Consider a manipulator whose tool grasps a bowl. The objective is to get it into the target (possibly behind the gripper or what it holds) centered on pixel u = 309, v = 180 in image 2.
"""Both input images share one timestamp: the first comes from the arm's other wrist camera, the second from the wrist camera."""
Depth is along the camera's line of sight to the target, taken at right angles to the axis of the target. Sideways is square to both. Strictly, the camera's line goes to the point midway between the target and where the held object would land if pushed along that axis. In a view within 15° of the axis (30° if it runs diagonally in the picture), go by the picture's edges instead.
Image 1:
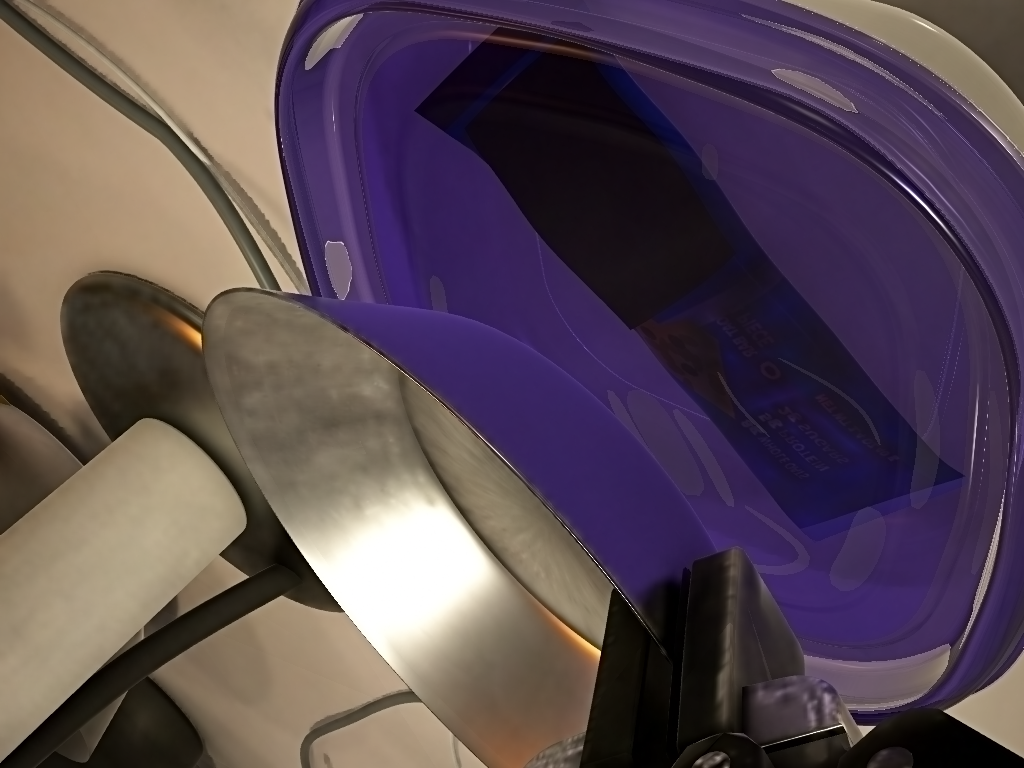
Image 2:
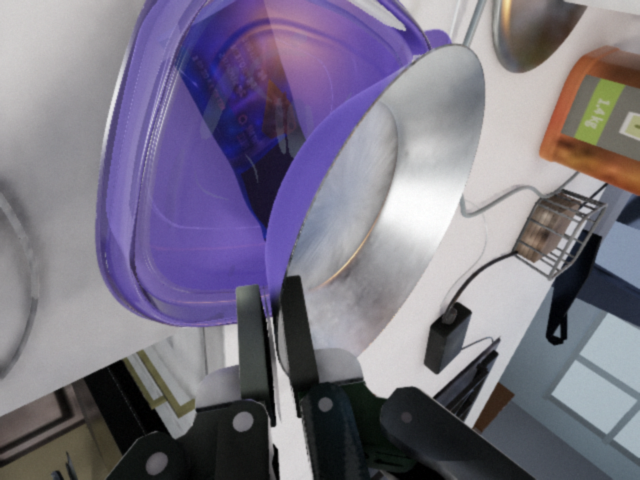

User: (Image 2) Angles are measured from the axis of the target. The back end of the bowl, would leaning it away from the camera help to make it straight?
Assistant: No
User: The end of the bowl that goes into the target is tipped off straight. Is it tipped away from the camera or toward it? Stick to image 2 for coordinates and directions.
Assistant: toward
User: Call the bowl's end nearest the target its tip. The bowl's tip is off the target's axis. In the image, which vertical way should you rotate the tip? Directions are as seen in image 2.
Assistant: Up
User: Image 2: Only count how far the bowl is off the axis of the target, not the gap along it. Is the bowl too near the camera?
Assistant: Yes
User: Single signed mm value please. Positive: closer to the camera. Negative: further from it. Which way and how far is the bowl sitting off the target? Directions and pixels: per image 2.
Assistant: 7
